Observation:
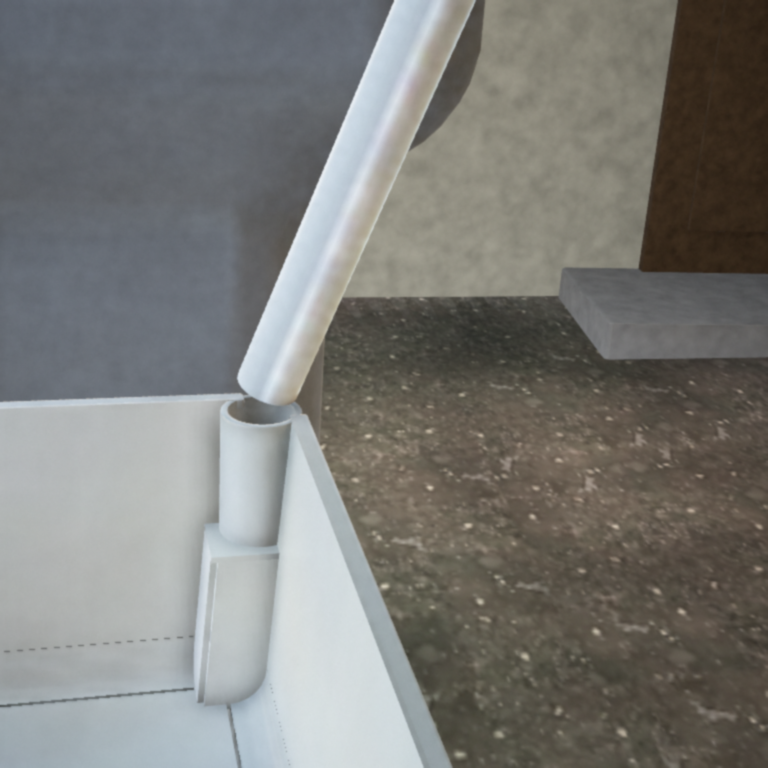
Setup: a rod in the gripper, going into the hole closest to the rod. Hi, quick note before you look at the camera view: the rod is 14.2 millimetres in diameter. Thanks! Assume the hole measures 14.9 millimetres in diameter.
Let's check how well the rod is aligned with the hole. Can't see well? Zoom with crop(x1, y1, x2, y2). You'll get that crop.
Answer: crop(130, 180, 410, 460)
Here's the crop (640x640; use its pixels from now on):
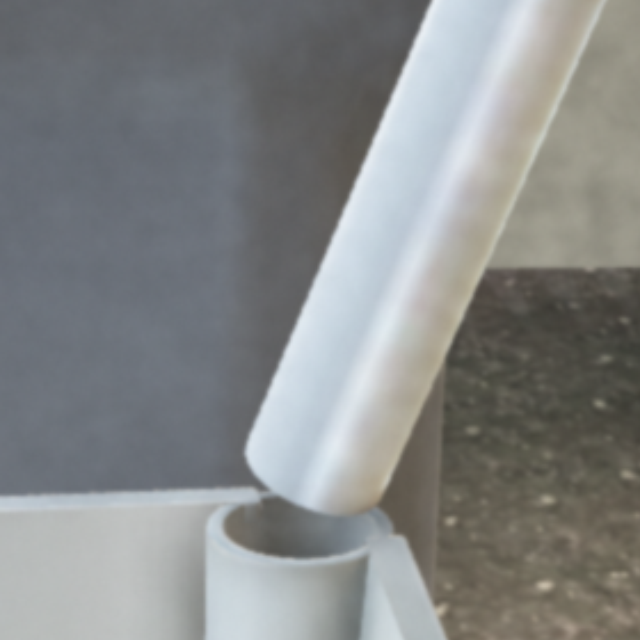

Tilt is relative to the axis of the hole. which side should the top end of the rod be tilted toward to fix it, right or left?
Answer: left

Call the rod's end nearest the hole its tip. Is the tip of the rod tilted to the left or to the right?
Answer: The tip is tilted to the left.

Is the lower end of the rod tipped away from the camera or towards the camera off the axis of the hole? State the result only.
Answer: Away

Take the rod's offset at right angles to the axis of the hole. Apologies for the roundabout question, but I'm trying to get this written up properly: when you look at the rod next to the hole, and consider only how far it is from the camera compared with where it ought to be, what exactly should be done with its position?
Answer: Move it closer to the camera

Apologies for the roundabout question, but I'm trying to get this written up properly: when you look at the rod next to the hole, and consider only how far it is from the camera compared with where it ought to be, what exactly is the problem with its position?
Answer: It's too far from the camera

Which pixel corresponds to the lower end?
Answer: (312, 473)

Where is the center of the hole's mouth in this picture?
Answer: (300, 525)

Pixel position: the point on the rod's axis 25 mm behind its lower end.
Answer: (404, 263)

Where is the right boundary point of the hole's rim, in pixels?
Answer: (377, 527)

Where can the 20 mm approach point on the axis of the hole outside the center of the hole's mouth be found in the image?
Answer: (305, 334)

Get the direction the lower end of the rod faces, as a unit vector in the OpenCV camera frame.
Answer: [-0.39, 0.80, 0.45]

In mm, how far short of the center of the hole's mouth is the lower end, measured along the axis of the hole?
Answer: 4 mm

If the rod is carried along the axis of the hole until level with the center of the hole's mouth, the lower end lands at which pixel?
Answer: (311, 509)
